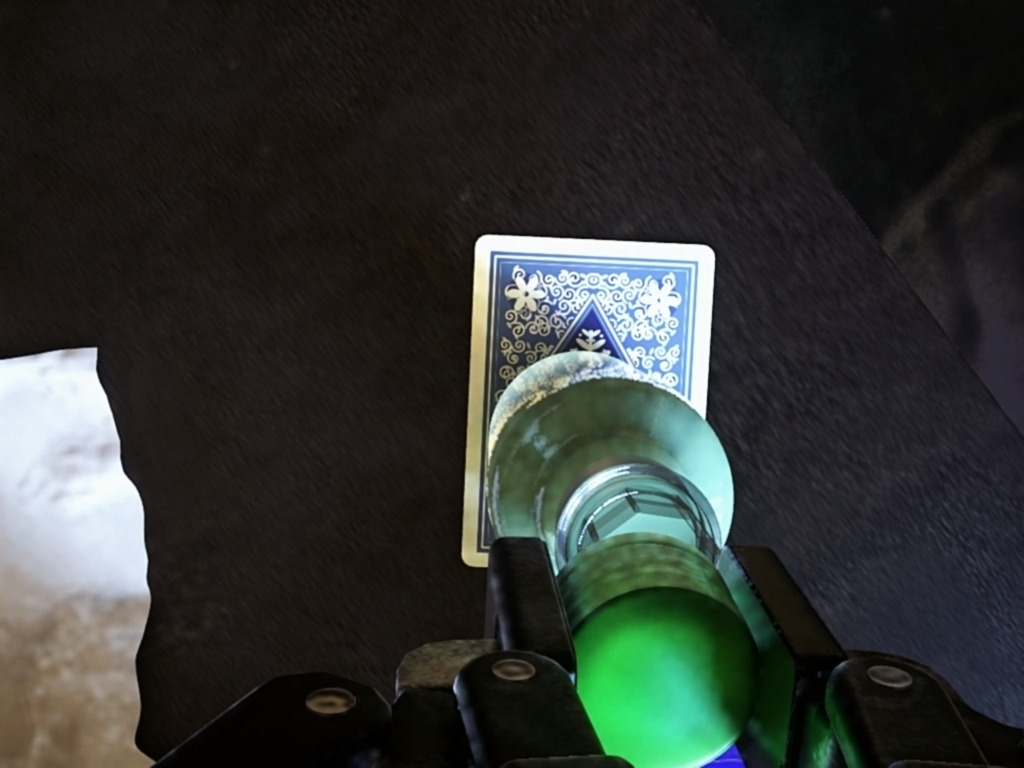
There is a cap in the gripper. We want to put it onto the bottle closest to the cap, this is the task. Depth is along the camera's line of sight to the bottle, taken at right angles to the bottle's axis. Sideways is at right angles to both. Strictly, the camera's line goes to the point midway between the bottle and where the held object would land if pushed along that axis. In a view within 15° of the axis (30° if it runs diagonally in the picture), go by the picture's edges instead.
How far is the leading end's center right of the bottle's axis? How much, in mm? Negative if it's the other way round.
-4.9
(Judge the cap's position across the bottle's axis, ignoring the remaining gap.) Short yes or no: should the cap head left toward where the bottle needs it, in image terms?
No
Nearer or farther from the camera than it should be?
farther
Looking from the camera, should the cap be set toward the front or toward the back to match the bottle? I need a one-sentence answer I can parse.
It should be set toward the front.
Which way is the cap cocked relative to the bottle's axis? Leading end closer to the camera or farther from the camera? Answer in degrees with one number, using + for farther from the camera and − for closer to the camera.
-10
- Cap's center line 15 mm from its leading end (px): (654, 674)
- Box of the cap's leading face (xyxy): [540, 530, 731, 708]
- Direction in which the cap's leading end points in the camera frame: [-0.05, -0.25, 0.97]
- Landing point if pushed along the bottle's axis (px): (629, 605)
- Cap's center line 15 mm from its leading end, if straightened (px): (650, 654)
